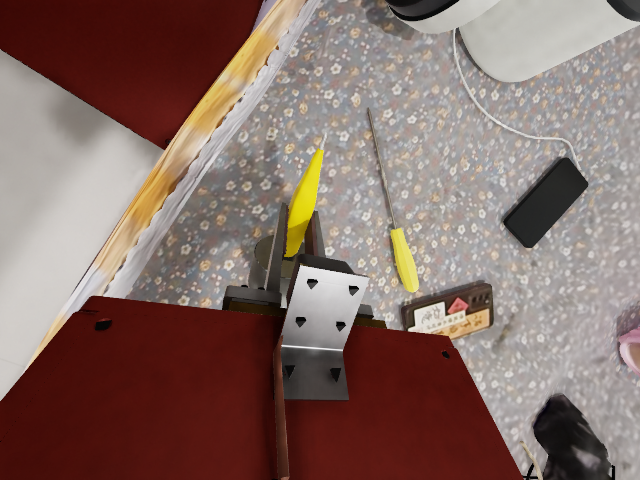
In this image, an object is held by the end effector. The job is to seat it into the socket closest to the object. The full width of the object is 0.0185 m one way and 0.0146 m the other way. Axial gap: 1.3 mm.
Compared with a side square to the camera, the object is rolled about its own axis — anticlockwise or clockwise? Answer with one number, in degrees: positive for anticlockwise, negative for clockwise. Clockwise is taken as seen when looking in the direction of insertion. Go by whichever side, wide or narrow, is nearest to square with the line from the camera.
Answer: 18
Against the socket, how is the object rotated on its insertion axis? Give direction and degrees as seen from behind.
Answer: Anticlockwise 10°
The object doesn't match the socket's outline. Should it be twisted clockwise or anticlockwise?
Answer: clockwise
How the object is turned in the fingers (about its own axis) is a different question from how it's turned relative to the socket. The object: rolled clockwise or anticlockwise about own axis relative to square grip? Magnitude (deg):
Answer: 8° anticlockwise
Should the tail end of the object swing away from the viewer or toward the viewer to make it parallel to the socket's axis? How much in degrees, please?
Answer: 0°
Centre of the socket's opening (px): [286, 254]
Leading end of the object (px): [286, 253]
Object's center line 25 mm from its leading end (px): [292, 233]
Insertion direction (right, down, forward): [-0.33, 0.74, 0.59]
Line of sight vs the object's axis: 48°
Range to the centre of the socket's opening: 21.8 cm
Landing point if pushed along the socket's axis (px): [285, 254]
